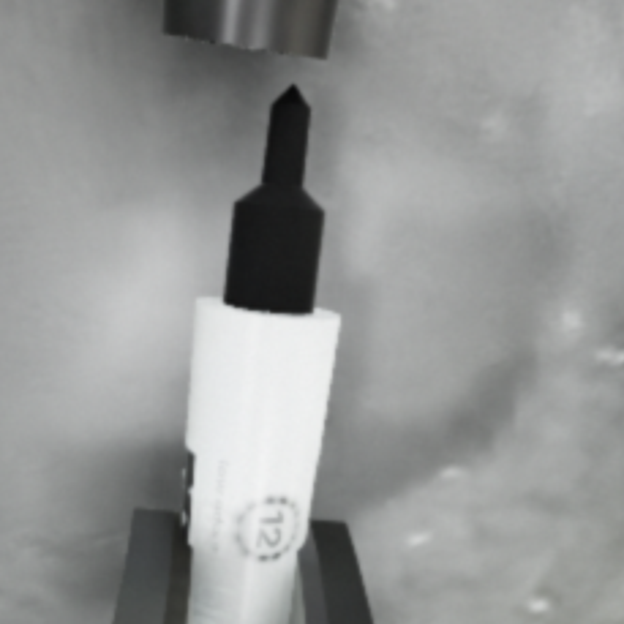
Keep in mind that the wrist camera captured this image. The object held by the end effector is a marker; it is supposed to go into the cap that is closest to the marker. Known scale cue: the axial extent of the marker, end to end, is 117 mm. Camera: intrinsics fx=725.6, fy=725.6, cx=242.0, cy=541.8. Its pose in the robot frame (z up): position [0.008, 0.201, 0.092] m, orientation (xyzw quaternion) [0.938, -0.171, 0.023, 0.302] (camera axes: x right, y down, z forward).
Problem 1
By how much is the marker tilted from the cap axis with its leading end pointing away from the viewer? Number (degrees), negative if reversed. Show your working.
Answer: Leading end at (293, 82)
50 mm back along its center line: (241, 548)
If it were straight, that would be at (231, 517)
The difference has a component of 35.2 px toward the viewer
At about 4.18 px/mm, that's 35.2 / 4.18 = 8.4 mm
Its rear end leans asin(8.4 / 50) = 10° that way, so its leading end points away from the viewer
Answer: 10
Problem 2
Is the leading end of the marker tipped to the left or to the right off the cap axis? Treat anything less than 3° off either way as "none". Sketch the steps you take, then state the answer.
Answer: Leading end at (293, 82)
50 mm back along its center line: (241, 548)
If it were straight, that would be at (231, 517)
The difference has a component of 11.5 px to the right
At about 7.68 px/mm, that's 11.5 / 7.68 = 1.5 mm
Its rear end leans asin(1.5 / 50) = 2° that way, so its leading end points to the left
Answer: none
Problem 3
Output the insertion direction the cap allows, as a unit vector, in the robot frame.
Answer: [0.43, 0.90, 0.01]
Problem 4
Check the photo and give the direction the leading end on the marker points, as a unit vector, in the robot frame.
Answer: [0.43, 0.89, -0.16]
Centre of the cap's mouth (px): (245, 47)
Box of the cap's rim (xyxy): [190, 38, 299, 56]
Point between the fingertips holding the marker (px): (233, 577)
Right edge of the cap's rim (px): (300, 56)
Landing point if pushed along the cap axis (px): (297, 55)
